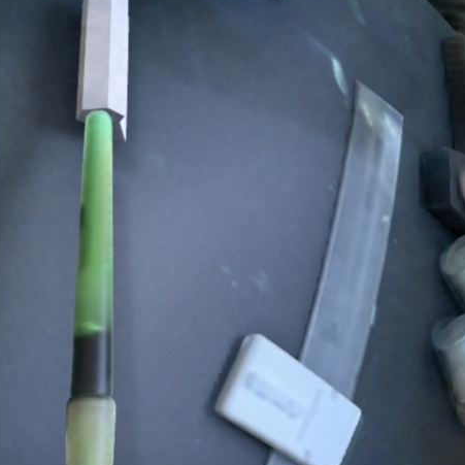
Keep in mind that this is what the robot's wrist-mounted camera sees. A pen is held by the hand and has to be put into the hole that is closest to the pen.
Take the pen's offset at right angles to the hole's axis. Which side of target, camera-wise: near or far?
Near.
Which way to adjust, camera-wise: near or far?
Far.
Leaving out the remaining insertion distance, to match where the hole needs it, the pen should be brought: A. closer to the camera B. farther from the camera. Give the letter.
B
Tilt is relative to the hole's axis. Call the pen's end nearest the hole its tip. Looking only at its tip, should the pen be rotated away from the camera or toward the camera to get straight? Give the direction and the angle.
Toward the camera, 20°
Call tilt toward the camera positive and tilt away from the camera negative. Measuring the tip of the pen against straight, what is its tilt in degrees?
-20°
